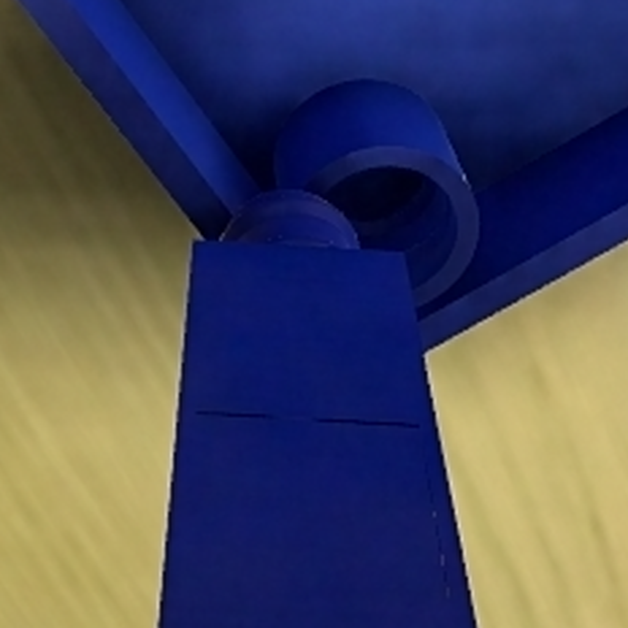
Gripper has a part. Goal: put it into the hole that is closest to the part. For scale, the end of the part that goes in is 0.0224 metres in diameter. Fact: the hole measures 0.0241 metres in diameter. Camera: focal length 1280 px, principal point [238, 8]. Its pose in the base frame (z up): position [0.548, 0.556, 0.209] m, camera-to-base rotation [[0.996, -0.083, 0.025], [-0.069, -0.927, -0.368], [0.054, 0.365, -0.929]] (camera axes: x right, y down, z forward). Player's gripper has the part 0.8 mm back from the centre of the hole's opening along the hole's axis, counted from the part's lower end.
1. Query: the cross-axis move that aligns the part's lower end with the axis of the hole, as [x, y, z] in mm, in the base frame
[15.7, -0.3, 0.0]
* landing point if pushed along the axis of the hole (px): [286, 239]
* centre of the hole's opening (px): [383, 232]
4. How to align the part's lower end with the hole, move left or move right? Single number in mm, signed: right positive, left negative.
15.4
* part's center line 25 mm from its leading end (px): [291, 335]
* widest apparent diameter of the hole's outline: 151 px
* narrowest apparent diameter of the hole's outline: 128 px
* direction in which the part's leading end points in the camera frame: [0.01, -0.36, 0.93]
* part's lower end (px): [287, 242]
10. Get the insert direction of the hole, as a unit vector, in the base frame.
[0.00, 0.00, -1.00]
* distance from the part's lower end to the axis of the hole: 15.7 mm
